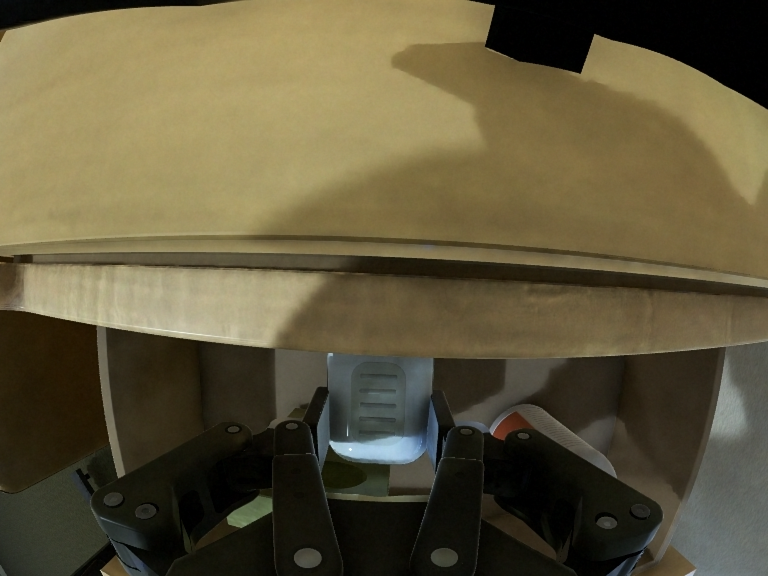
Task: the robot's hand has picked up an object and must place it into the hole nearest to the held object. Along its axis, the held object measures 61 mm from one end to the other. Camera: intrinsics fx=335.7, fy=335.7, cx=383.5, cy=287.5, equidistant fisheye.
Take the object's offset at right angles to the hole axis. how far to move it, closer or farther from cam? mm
closer, 4.2 mm
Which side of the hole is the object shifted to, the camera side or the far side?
The far side, 4.2 mm.
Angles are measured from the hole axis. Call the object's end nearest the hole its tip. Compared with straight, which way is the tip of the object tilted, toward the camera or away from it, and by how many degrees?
Toward the camera, 4°
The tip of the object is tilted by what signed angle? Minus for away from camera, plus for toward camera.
+4°
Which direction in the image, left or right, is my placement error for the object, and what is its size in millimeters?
Right, 28.6 mm
